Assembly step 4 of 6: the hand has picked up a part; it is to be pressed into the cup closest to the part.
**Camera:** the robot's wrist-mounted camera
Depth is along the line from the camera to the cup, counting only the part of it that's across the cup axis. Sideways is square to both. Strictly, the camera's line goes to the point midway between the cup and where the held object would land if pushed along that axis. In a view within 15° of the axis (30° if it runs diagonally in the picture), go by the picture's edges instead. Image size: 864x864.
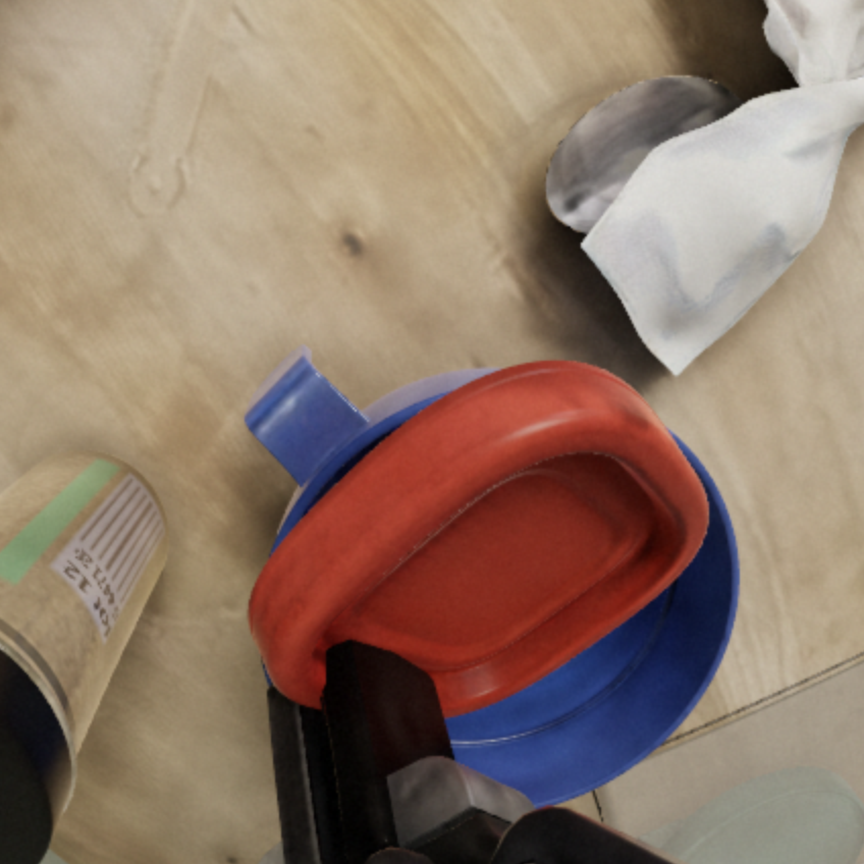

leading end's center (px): (483, 564)
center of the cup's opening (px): (515, 637)
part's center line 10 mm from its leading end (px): (510, 614)
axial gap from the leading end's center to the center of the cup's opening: 24.4 mm
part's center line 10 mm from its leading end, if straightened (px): (496, 592)
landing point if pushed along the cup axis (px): (458, 511)

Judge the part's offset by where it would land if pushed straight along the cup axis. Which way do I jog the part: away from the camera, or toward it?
away

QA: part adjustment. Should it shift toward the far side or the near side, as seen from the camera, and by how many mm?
Far side, 31.2 mm

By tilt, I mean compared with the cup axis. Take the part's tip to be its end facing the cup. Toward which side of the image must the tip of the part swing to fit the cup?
Right

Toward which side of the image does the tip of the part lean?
Left

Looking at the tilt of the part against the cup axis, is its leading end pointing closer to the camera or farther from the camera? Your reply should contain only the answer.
closer
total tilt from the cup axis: 33 deg
